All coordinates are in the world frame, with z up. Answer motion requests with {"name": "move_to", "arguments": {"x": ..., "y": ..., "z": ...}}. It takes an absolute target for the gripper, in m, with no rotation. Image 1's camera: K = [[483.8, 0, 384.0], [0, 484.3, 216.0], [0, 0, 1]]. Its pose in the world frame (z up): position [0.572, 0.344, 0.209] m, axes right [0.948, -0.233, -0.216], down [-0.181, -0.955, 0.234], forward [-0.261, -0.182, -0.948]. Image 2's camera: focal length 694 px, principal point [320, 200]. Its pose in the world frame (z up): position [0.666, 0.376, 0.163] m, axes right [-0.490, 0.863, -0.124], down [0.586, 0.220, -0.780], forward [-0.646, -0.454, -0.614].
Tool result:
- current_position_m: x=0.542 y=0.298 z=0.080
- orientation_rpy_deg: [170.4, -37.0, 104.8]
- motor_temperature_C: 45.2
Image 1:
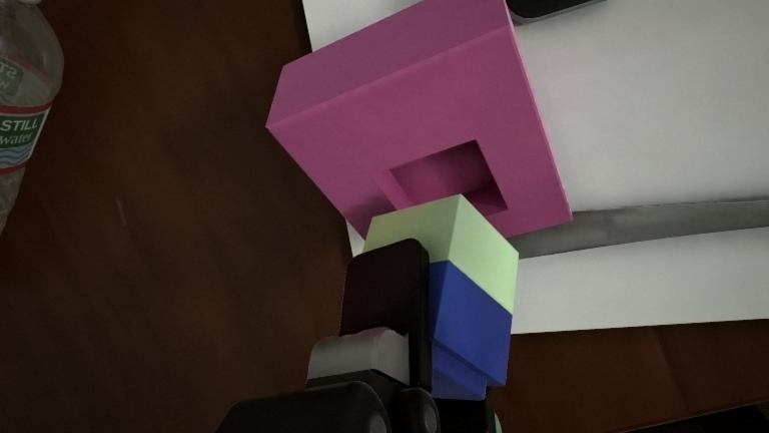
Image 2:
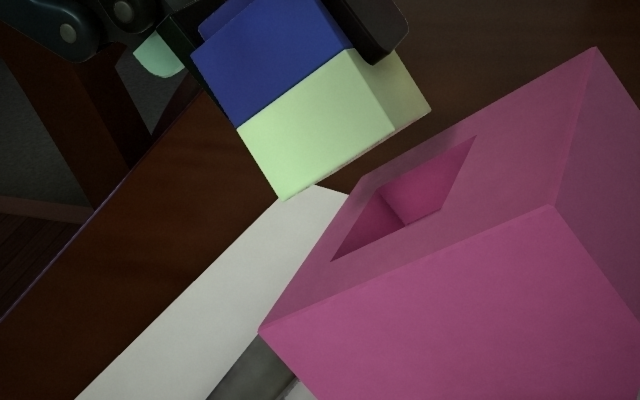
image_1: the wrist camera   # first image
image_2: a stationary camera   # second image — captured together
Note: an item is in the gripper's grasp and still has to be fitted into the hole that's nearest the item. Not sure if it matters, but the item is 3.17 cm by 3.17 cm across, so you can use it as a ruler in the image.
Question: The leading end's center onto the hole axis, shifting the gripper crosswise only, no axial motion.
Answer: {"name": "move_to", "arguments": {"x": 0.543, "y": 0.300, "z": 0.082}}
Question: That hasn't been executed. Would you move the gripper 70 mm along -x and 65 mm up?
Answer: {"name": "move_to", "arguments": {"x": 0.472, "y": 0.298, "z": 0.145}}
